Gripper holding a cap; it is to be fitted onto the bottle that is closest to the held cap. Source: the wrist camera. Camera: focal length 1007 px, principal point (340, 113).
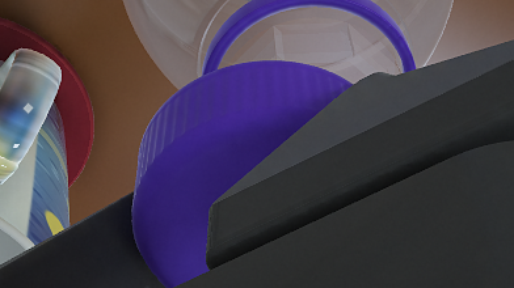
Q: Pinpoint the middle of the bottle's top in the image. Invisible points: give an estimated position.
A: (316, 133)
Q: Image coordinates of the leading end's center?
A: (267, 165)
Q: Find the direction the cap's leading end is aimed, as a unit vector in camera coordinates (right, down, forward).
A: [-0.12, -0.59, 0.80]
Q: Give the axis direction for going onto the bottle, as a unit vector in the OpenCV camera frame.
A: [-0.10, -0.50, 0.86]
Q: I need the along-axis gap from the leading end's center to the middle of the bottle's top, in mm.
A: 9
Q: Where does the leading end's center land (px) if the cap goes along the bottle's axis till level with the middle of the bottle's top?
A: (264, 127)
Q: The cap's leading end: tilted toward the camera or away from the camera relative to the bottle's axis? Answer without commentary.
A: Toward
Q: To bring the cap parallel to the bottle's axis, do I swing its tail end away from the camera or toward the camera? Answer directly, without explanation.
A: Toward
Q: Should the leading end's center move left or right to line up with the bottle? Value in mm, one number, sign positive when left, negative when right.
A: -6
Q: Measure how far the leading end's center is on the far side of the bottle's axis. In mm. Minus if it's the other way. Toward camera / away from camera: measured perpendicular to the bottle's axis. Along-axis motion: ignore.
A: -2
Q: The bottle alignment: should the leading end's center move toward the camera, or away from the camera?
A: Away
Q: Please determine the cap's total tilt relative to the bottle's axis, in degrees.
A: 7
